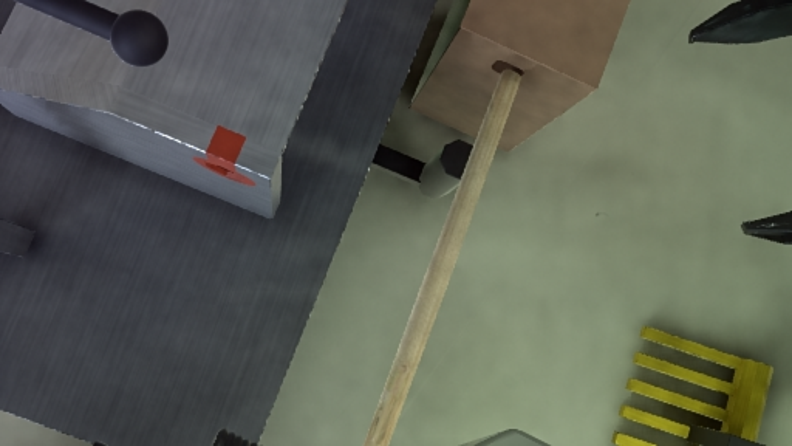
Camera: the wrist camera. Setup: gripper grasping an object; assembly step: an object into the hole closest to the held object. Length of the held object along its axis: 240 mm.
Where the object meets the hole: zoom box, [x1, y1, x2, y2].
[430, 20, 590, 180]
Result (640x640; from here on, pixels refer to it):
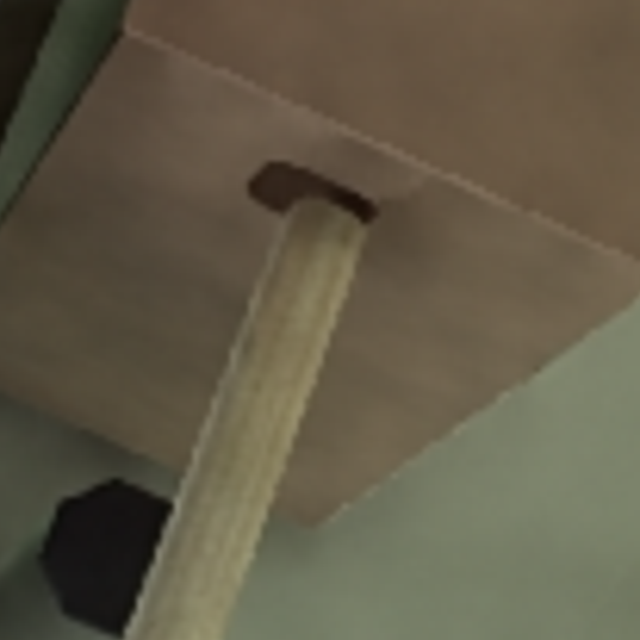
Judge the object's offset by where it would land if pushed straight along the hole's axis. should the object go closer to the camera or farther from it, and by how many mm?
farther from the camera, 3.6 mm
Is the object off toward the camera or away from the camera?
toward the camera
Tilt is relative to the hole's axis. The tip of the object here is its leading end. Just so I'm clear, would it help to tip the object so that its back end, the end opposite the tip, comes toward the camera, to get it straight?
No
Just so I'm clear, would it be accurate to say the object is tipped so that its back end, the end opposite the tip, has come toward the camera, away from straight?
Yes
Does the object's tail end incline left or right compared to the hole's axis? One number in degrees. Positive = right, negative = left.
1
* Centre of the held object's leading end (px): [323, 229]
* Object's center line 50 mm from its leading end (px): [187, 598]
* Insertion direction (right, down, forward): [0.37, -0.91, 0.17]
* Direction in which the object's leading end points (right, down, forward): [0.32, -0.76, 0.56]
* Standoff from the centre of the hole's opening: 3.9 mm
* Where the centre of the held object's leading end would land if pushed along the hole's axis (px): [336, 193]
